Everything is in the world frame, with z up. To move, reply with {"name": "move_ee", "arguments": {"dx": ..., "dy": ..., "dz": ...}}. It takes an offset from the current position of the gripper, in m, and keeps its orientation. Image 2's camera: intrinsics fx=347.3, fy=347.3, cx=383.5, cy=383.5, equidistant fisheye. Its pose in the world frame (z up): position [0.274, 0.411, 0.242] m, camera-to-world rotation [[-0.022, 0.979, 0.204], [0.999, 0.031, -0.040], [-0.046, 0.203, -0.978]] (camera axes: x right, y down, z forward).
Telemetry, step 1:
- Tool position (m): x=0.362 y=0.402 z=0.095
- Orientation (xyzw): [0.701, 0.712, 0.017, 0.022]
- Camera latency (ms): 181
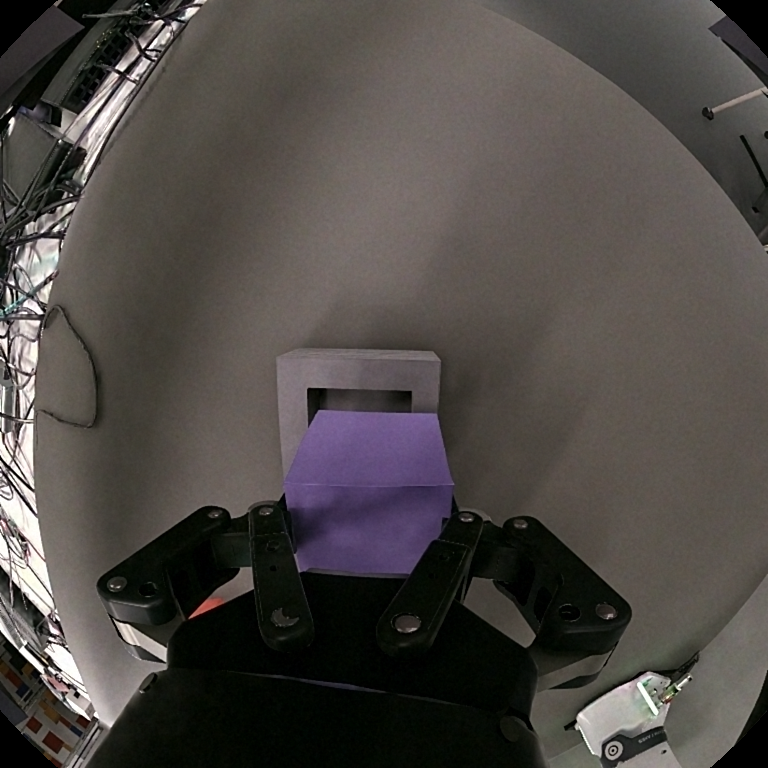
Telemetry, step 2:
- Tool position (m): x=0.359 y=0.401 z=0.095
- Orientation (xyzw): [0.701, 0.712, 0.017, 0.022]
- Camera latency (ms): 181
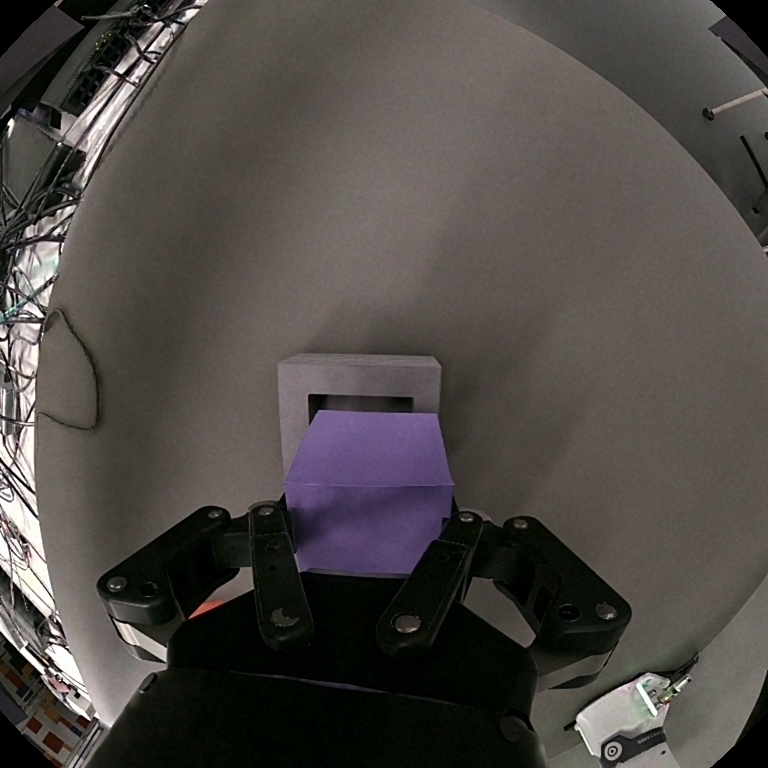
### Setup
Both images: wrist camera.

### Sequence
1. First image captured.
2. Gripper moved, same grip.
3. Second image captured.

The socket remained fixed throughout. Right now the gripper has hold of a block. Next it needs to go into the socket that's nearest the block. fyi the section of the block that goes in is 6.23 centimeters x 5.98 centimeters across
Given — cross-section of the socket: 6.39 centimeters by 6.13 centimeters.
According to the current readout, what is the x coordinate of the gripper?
0.359
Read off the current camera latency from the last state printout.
181 ms
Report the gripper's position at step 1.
x=0.362 y=0.402 z=0.095
